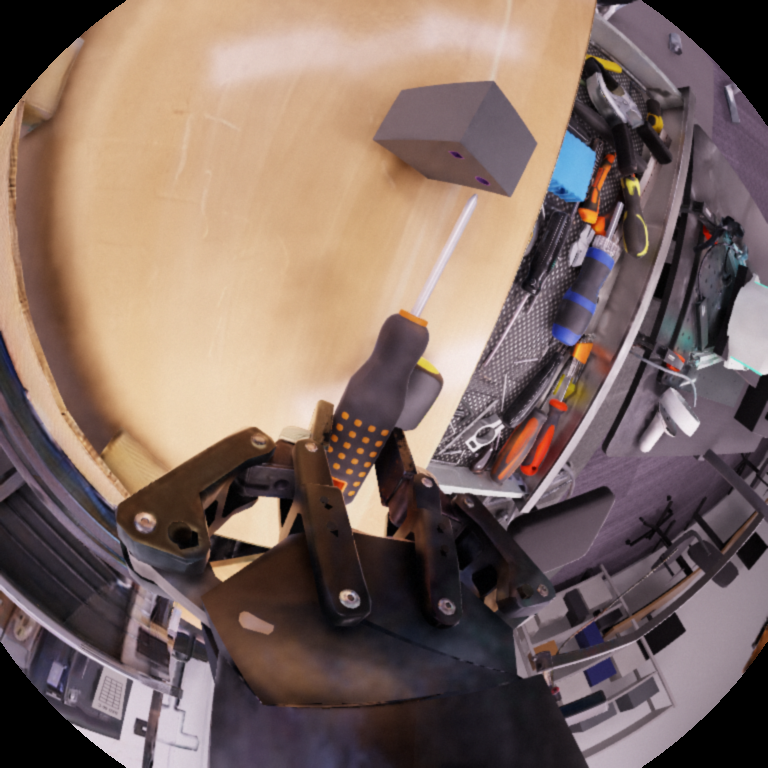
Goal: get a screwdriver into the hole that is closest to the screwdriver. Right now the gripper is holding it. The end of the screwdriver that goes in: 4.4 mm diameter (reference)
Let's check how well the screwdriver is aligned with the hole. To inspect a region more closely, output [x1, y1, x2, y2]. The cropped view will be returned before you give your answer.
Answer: [420, 170, 520, 270]
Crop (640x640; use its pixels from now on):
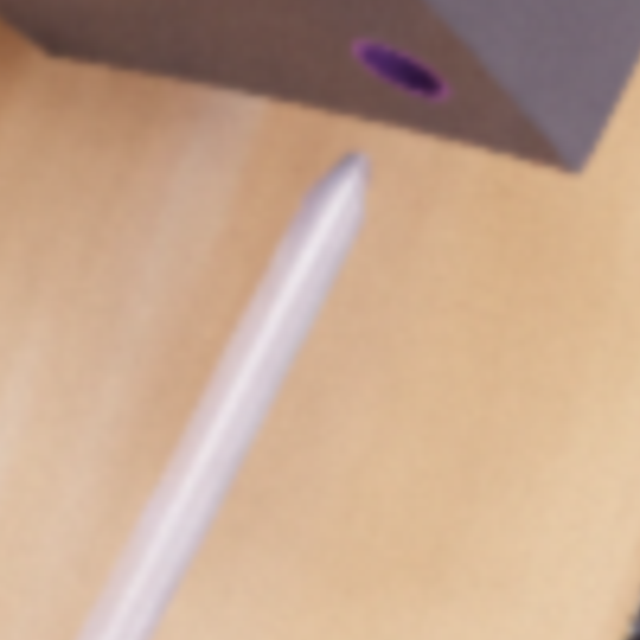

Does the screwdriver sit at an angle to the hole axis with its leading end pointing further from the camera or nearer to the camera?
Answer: Further

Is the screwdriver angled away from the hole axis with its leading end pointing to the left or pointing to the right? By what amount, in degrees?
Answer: 0°

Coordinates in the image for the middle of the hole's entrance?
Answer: (400, 70)

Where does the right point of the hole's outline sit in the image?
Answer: (441, 91)

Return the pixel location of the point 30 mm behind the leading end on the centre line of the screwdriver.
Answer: (175, 521)

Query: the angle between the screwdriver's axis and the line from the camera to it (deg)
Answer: 69°

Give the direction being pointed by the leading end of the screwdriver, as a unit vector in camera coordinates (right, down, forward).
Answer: [0.43, -0.85, -0.29]

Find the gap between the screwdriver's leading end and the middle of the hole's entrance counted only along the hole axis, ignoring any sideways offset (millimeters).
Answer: 6.7 mm

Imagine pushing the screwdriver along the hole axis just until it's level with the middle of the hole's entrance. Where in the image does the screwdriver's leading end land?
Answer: (400, 78)

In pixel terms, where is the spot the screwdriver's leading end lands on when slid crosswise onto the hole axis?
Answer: (360, 148)
